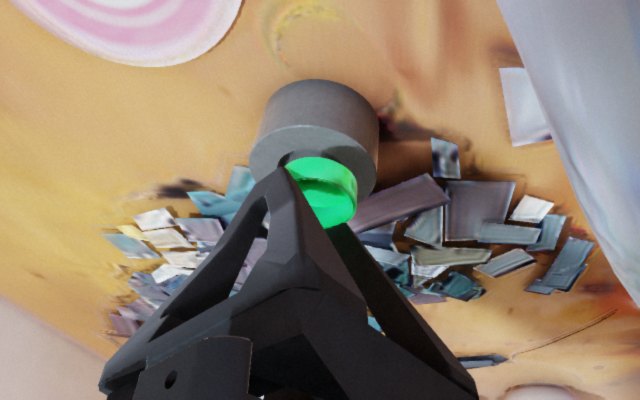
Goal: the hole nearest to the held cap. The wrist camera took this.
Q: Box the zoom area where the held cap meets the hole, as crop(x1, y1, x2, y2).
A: crop(210, 40, 460, 290)
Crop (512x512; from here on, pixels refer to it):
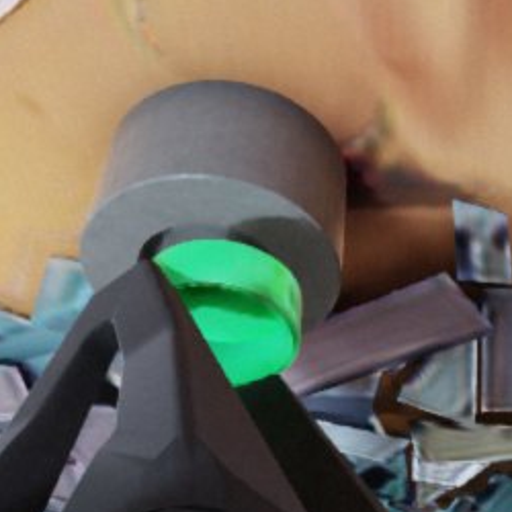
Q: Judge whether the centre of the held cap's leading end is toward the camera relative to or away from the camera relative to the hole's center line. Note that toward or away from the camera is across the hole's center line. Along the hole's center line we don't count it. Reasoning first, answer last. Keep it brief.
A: Leading end at (221, 291), hole at (208, 275)
Gap along the axis ≈ 20.0 mm
Pushed straight in, it lands at (234, 214)
Its miss has a component of 64.4 px toward the camera
Scale that way ≈ 3.32 px/mm
Offset = 64.4 / 3.32 = 19.4 mm
So: toward
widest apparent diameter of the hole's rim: 146 px
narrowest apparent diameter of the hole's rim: 95 px
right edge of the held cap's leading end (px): (301, 305)
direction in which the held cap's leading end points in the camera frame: [0.12, -0.78, 0.61]
